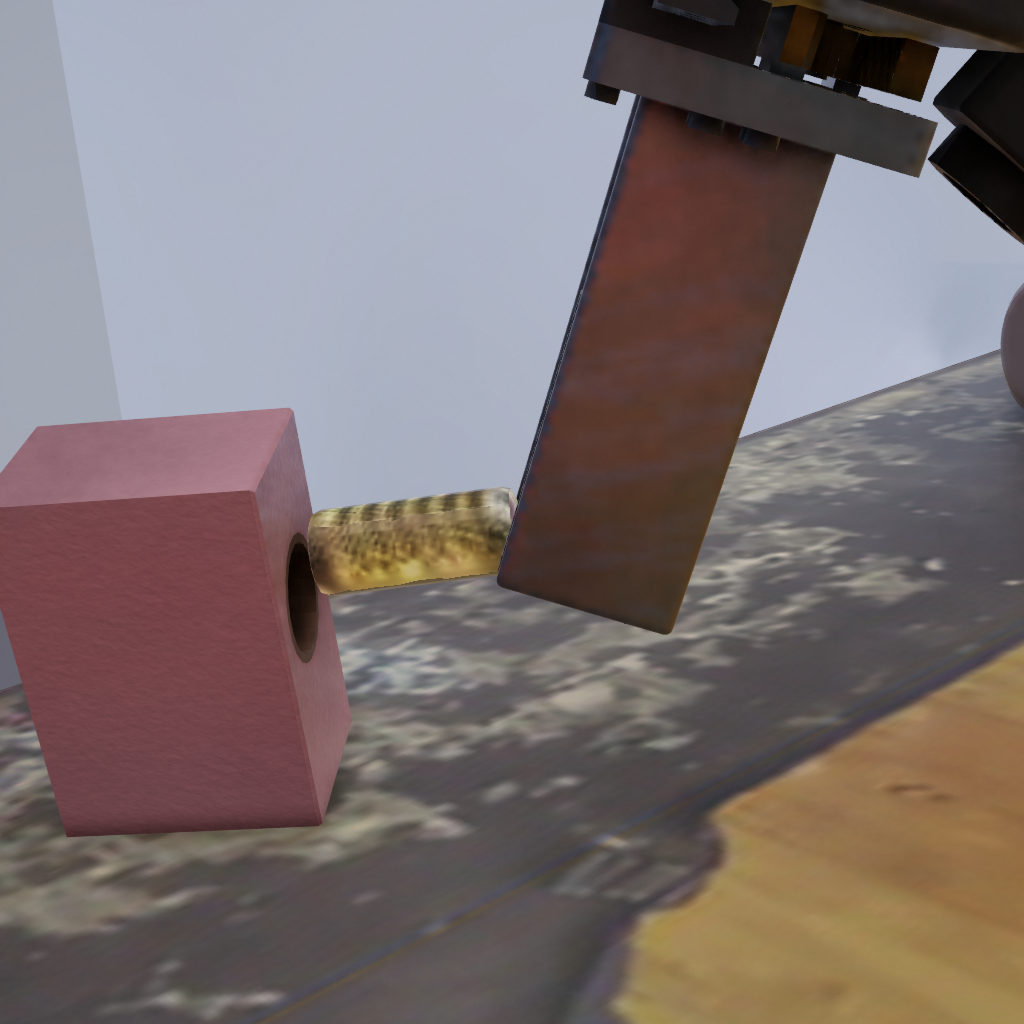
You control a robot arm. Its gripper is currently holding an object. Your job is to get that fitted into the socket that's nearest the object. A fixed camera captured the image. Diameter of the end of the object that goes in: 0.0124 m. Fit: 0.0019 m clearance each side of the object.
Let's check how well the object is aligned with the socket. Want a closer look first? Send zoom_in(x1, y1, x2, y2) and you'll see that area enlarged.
zoom_in(210, 380, 530, 700)
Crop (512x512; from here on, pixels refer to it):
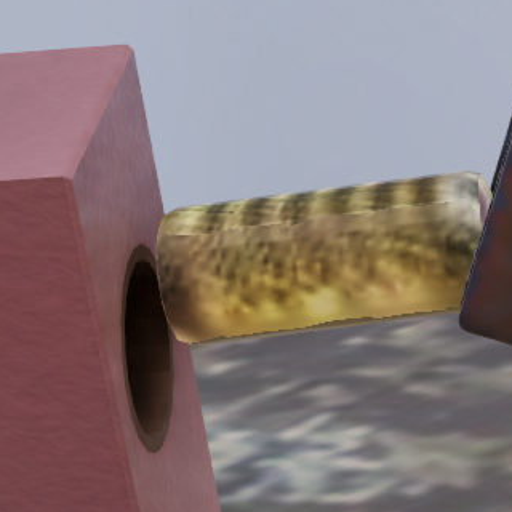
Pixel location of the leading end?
(168, 279)
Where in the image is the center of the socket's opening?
(148, 348)
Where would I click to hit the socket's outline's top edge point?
(142, 258)
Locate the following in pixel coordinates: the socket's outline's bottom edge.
(153, 439)
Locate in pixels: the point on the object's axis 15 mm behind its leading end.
(333, 257)
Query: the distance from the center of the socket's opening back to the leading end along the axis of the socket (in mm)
3
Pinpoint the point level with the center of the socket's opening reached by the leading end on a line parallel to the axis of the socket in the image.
(138, 281)
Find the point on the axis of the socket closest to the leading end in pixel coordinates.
(178, 346)
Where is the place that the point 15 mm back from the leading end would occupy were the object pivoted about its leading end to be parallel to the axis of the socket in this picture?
(334, 268)
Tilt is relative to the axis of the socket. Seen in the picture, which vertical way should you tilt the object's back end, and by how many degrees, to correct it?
Down, 4°
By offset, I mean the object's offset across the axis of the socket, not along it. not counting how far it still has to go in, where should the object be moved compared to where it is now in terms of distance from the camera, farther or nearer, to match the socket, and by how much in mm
farther, 2 mm
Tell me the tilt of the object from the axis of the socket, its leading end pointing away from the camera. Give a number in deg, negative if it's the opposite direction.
0
